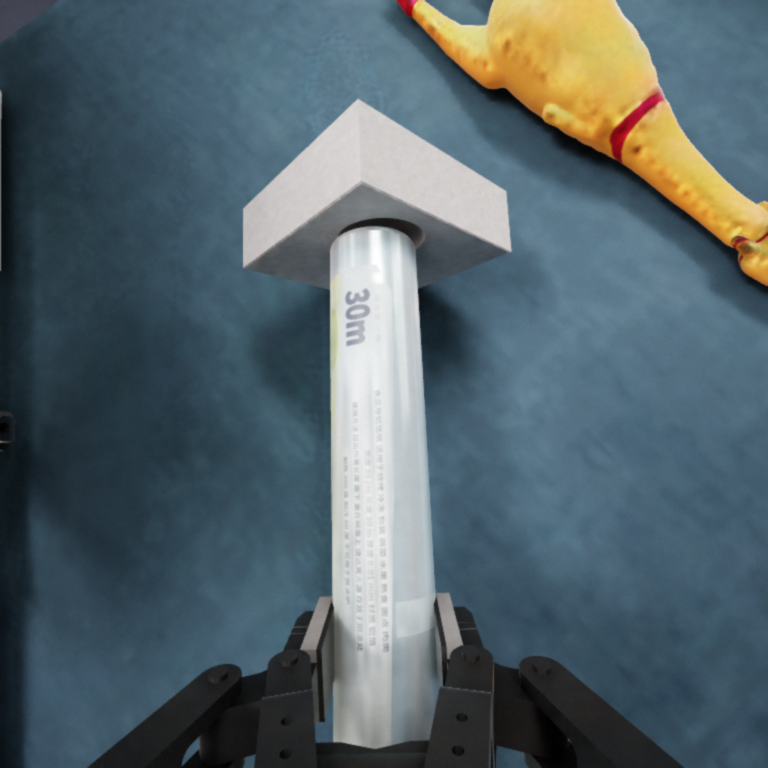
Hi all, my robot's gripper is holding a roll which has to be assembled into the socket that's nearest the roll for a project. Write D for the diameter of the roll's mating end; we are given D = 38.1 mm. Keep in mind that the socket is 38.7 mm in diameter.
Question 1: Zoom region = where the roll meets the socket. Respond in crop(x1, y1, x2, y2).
crop(130, 130, 560, 560)
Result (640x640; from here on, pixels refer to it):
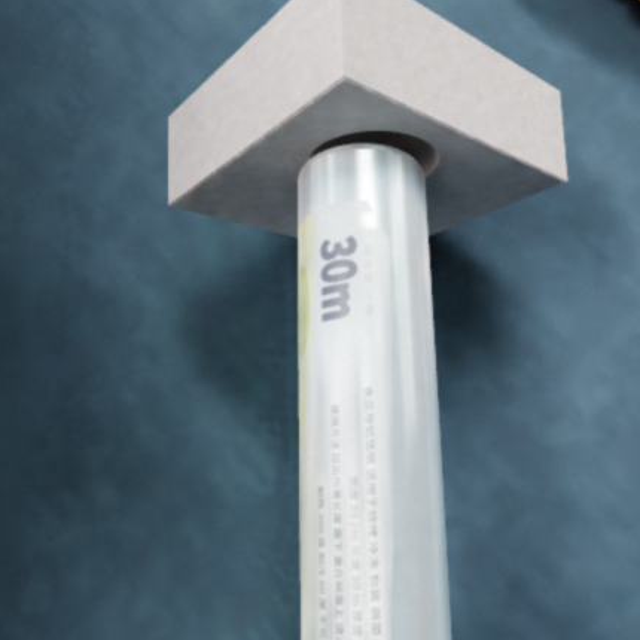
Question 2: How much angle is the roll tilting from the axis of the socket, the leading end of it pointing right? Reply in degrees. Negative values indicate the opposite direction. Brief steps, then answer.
Leading end at (361, 175)
50 mm back along its center line: (366, 334)
If it were straight, that would be at (367, 338)
The difference has a component of 1.1 px left
At about 3.49 px/mm, that's 1.1 / 3.49 = 0.3 mm
Its back end leans asin(0.3 / 50) = 0° that way
Final answer: 0
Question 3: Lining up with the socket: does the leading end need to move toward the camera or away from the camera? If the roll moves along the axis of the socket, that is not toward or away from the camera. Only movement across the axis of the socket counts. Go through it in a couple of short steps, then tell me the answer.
Leading end at (361, 175), socket at (373, 164)
Gap along the axis ≈ 1.7 mm
Pushed straight in, it lands at (361, 170)
Its miss has a component of 5.2 px away from the camera
Scale that way ≈ 1.53 px/mm
Offset = 5.2 / 1.53 = 3.4 mm
Final answer: toward
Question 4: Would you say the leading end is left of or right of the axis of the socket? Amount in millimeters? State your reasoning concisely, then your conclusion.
Leading end at (361, 175), socket at (373, 164)
Gap along the axis ≈ 1.7 mm
Pushed straight in, it lands at (361, 170)
Its miss has a component of 12.1 px left
Scale that way ≈ 3.35 px/mm
Offset = 12.1 / 3.35 = 3.6 mm
Final answer: left, 3.6 mm
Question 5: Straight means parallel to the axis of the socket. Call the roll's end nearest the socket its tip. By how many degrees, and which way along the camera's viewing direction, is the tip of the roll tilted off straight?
5° away from the camera
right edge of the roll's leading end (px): (422, 173)
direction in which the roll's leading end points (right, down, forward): [-0.04, -0.97, 0.23]
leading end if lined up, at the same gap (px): (373, 169)
